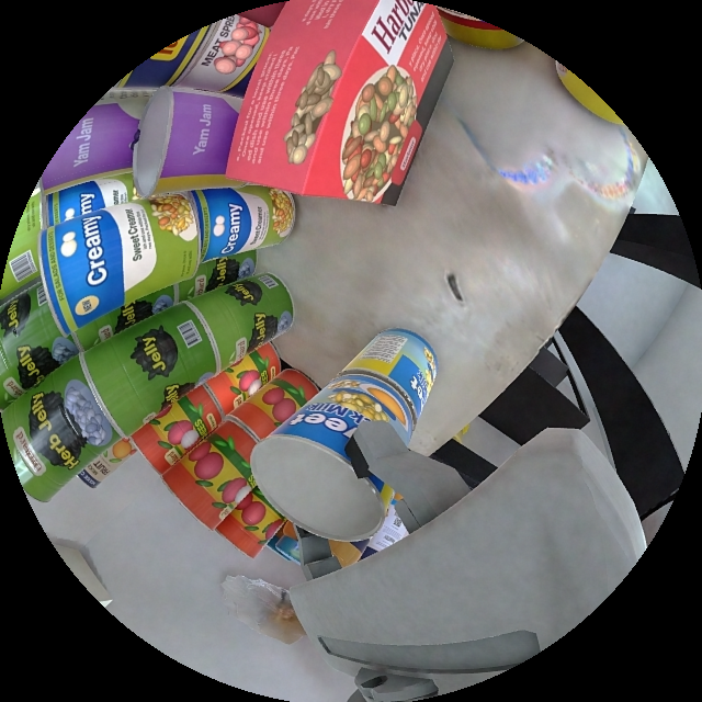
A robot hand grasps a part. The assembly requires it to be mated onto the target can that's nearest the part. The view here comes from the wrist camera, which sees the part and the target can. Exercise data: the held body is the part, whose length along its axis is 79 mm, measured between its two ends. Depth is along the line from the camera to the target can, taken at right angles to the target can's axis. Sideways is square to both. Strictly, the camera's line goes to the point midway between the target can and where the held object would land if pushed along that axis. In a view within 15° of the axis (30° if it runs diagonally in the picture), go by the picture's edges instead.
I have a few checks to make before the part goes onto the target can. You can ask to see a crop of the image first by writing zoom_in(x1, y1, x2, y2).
zoom_in(260, 350, 470, 560)
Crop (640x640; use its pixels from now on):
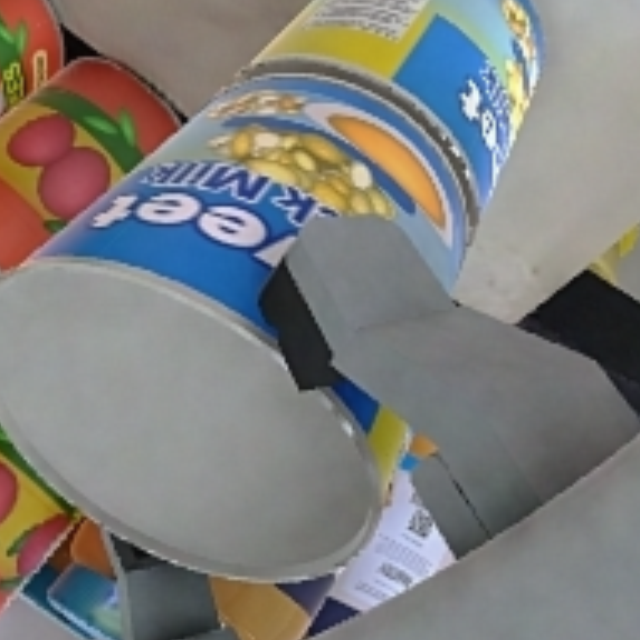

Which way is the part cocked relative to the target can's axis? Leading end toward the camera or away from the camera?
Away

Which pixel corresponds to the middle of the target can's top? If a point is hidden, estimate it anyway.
(333, 186)

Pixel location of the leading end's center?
(312, 217)

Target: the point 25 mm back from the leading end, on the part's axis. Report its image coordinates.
(274, 275)

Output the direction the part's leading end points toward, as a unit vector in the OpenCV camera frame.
[0.36, -0.26, 0.89]

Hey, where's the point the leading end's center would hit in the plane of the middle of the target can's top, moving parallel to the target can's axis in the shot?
(334, 186)

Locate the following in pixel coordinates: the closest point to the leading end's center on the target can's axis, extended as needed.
(312, 217)
